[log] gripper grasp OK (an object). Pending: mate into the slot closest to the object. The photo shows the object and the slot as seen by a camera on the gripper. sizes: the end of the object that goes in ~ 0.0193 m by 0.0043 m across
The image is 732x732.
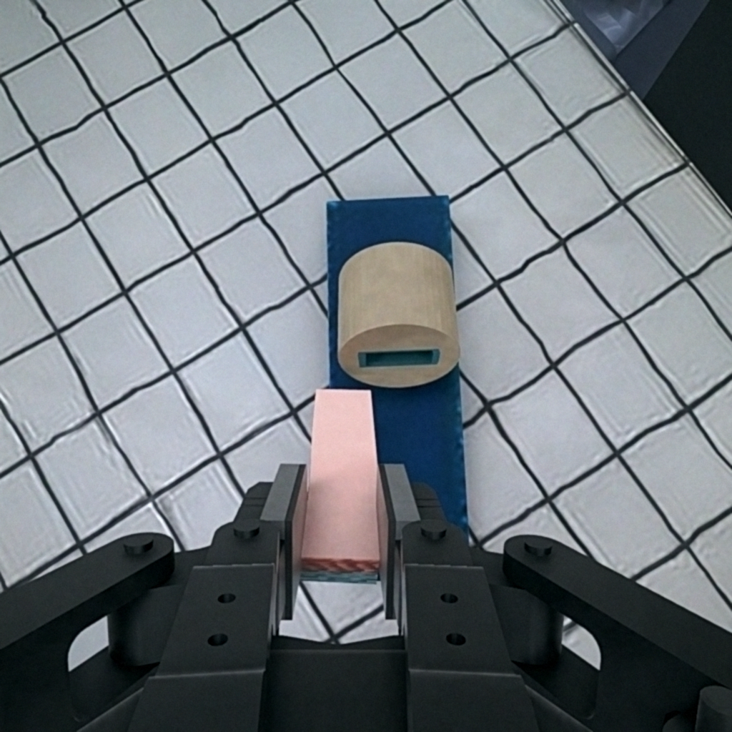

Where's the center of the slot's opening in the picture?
(399, 358)
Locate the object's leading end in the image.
(343, 393)
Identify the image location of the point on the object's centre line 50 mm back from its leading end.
(341, 497)
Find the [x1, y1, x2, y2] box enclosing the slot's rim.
[364, 350, 433, 366]
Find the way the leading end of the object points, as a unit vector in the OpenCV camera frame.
[-0.02, -0.53, 0.85]
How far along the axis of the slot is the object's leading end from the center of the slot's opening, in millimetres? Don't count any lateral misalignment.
11.8 mm
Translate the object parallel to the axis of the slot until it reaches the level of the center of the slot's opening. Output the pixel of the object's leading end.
(343, 364)
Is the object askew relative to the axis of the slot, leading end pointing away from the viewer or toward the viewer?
away
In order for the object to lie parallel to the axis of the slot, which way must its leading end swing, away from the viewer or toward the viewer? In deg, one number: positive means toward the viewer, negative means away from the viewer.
27
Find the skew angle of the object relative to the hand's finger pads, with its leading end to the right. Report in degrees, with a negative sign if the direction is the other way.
0
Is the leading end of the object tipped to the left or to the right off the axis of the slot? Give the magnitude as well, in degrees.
left, 1°
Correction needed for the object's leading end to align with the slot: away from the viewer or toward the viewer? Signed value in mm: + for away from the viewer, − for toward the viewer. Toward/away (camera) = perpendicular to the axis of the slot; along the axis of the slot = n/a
-3.6
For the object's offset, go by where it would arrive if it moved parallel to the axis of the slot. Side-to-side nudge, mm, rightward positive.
19.6 mm
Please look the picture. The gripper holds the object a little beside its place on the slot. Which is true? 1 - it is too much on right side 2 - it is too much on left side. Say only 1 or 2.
2
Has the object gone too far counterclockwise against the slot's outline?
No
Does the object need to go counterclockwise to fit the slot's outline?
Yes
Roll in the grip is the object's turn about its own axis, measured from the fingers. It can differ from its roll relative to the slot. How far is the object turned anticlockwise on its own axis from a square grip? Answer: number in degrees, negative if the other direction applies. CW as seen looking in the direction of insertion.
0
